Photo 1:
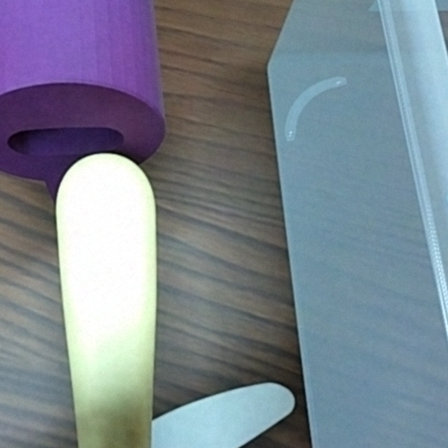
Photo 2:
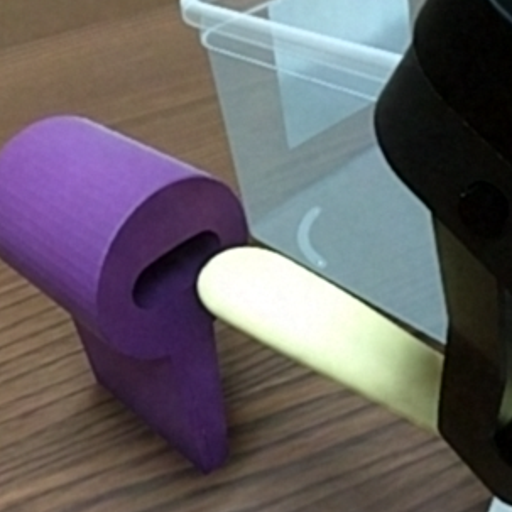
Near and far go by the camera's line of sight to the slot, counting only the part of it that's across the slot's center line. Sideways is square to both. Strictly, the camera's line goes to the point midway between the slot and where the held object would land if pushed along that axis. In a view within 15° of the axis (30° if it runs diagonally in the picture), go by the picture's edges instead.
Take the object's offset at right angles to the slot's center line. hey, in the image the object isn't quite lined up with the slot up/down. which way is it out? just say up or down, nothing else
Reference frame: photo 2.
up

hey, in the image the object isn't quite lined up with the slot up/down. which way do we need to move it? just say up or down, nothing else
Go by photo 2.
down

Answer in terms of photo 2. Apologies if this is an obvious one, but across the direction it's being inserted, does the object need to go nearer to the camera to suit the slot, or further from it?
nearer

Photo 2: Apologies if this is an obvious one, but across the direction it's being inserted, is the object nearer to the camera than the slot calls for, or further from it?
further

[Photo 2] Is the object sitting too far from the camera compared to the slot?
Yes
